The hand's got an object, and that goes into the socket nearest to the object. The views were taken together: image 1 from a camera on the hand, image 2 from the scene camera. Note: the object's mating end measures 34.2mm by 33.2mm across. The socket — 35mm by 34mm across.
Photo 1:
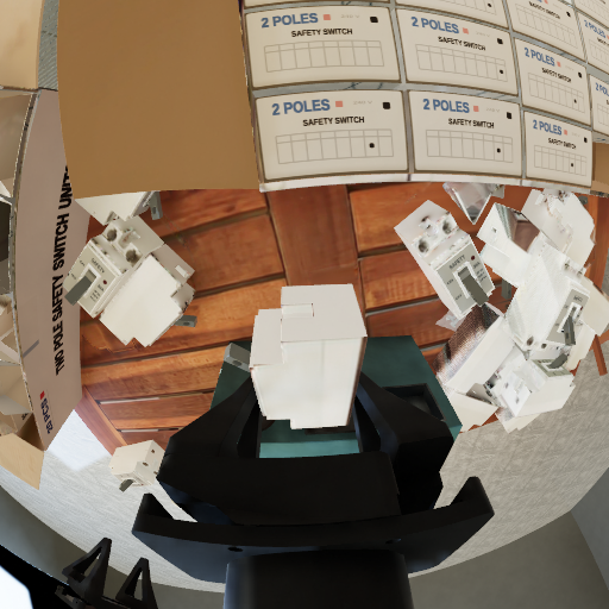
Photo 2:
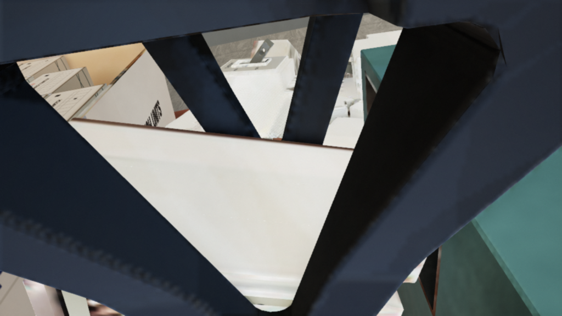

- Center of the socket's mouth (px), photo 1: (333, 410)
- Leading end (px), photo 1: (318, 403)
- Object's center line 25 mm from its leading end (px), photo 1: (318, 381)
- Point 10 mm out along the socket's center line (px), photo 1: (333, 399)
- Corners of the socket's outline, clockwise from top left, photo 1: (305, 393), (354, 390), (364, 429), (307, 432)
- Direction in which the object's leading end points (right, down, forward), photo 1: [0.03, 0.74, 0.68]
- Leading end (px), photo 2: (391, 244)
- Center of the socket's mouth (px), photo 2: (416, 219)
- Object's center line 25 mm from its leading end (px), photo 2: (291, 236)
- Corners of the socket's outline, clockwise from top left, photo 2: (399, 134), (442, 207), (434, 315), (399, 227)
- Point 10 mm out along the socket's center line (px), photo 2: (378, 223)
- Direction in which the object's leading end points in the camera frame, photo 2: [0.99, 0.09, 0.07]
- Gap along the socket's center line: 0.0089 m
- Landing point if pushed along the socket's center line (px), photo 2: (428, 240)
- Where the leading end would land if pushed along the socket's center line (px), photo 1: (317, 413)
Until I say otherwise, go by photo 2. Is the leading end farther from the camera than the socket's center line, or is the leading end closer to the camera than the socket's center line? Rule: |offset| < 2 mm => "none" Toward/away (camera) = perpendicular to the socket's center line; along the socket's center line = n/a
Closer
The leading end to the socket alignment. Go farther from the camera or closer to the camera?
Farther
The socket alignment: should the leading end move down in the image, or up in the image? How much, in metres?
0.0055 m up
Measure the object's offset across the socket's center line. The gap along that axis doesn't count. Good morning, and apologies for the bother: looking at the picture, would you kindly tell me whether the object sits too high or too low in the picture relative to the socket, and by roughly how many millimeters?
Too low, by 5.5 mm
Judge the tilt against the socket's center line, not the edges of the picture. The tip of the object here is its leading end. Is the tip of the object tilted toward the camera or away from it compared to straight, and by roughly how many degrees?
Away from the camera, 12.1°
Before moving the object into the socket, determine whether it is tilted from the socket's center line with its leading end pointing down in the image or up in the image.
Down
